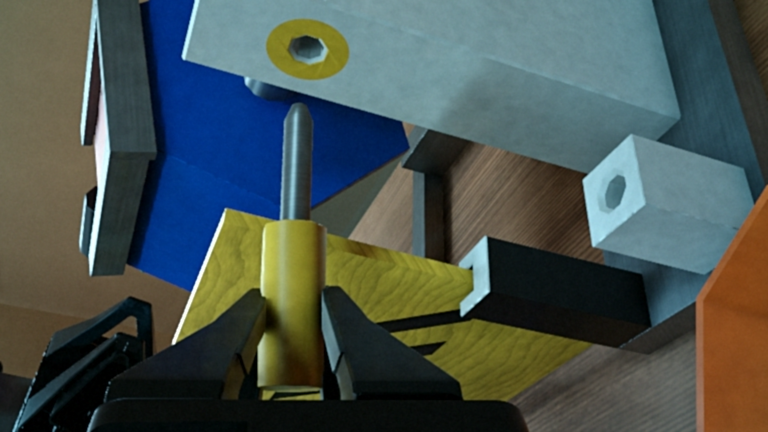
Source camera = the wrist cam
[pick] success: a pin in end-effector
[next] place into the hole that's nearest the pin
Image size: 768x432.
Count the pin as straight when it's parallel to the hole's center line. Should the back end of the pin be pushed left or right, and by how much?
Left, 4°
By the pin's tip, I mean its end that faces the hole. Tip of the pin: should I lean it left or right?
Right.
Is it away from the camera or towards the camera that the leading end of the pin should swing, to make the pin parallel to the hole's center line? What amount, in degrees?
15° away
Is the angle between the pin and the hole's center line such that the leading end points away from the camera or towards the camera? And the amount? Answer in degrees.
15° towards
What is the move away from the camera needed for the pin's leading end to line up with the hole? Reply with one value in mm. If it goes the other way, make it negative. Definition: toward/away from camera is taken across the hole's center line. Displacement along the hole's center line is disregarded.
7.8
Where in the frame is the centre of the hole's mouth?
[307, 50]
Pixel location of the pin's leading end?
[299, 105]
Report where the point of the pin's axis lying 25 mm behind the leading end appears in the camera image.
[296, 189]
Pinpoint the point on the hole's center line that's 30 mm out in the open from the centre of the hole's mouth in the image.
[299, 124]
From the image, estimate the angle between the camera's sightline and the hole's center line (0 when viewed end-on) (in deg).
44
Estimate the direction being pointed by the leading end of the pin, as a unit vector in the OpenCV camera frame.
[0.00, -0.95, 0.31]
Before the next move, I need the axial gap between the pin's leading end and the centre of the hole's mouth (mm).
29.9
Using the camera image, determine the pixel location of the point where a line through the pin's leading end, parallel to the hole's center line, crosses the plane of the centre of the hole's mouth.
[308, 31]
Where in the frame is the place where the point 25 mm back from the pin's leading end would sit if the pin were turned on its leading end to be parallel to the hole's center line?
[291, 176]
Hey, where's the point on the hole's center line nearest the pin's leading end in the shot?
[299, 123]
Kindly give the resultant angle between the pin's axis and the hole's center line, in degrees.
16
